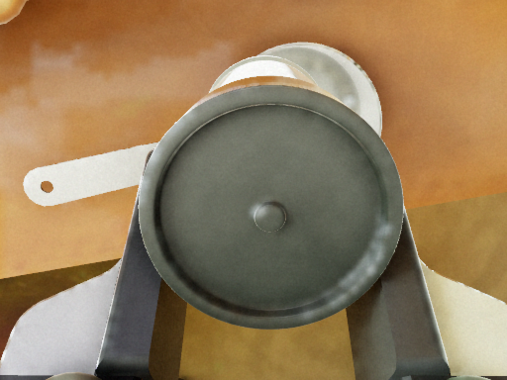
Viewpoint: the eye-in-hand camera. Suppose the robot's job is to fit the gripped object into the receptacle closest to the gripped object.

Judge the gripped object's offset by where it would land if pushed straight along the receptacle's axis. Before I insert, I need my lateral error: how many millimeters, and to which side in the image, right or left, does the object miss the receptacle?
12 mm, left

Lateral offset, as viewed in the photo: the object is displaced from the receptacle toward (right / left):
Left

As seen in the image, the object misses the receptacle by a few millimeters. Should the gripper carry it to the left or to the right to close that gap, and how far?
To the right, 12 mm

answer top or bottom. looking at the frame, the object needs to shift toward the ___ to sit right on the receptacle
bottom
